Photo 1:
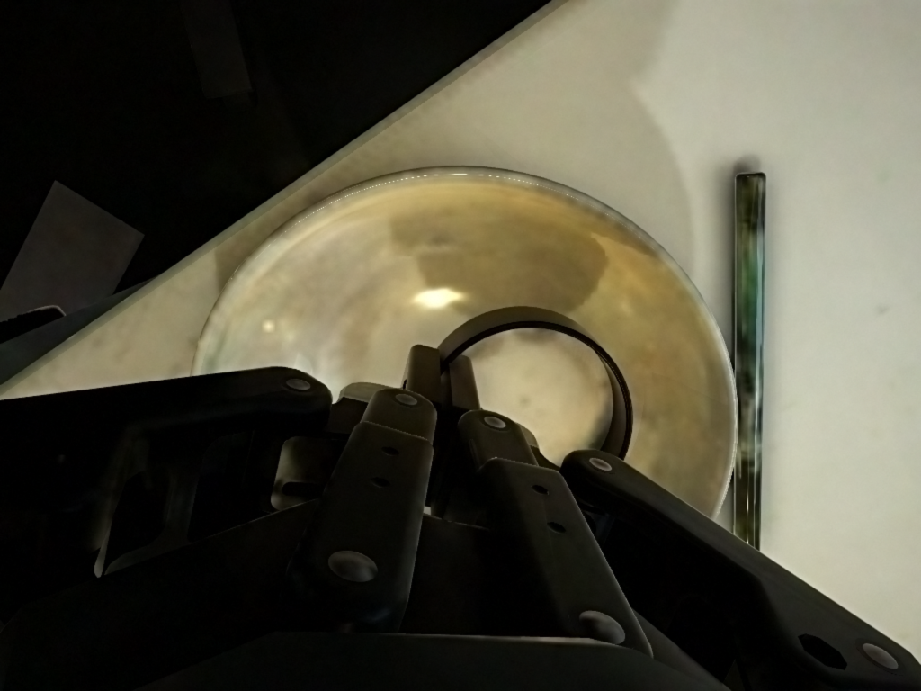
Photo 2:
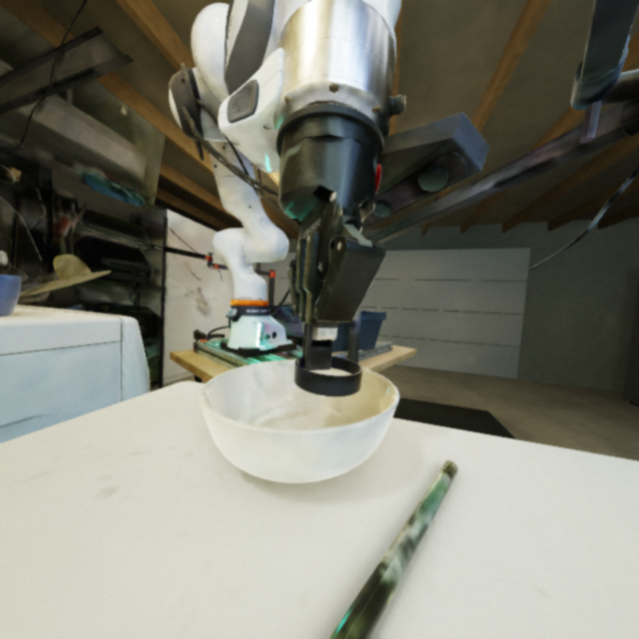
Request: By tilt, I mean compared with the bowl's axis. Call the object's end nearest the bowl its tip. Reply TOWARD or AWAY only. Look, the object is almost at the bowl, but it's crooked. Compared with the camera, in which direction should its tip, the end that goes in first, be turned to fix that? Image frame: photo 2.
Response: TOWARD

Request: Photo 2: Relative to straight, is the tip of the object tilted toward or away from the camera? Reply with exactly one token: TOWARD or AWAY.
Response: AWAY

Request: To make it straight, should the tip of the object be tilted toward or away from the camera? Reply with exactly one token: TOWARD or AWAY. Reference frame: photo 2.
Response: TOWARD

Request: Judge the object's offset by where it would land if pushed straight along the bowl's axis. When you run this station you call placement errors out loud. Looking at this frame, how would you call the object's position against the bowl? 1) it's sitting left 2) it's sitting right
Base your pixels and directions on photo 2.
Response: 2

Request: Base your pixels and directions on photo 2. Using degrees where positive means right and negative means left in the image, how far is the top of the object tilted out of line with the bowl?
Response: 3°

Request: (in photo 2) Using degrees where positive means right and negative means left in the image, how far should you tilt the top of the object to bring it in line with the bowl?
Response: -3°

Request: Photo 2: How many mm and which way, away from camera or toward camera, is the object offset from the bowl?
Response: 3 mm toward the camera.

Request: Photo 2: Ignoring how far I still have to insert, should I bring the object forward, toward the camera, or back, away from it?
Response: I should bring it back.
